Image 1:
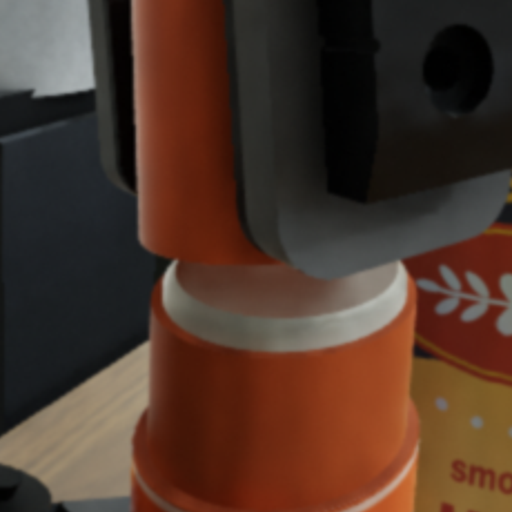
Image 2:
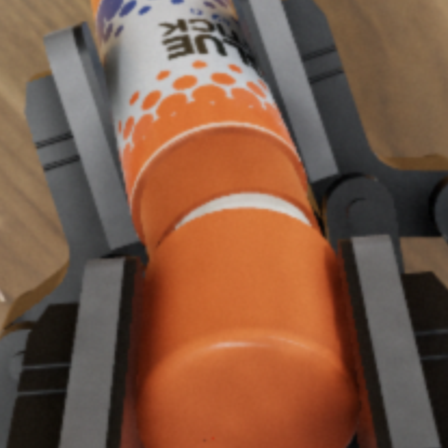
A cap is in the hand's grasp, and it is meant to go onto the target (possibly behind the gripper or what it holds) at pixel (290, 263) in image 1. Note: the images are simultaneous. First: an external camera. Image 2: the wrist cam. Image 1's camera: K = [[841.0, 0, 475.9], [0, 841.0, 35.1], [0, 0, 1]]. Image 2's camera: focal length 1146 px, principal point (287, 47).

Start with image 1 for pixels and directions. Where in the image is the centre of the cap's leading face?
(292, 222)
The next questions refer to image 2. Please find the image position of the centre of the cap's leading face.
(243, 286)
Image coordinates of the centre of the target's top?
(243, 270)
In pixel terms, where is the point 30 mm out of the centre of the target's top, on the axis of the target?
(295, 428)
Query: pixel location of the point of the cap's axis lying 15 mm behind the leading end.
(246, 364)
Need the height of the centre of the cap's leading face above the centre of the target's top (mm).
3.8
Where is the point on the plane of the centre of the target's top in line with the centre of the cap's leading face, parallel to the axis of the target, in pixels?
(237, 268)
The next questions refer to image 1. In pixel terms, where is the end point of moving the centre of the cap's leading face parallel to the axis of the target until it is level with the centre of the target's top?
(290, 260)
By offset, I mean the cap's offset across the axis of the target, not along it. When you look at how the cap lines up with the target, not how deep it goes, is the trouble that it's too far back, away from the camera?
Yes
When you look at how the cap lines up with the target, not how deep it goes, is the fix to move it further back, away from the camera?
No
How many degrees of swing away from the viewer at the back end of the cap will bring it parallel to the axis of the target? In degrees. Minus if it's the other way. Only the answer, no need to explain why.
-9
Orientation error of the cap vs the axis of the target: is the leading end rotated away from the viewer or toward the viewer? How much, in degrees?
9° toward
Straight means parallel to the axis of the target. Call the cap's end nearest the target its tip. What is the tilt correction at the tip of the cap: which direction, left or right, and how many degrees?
Left, 5°
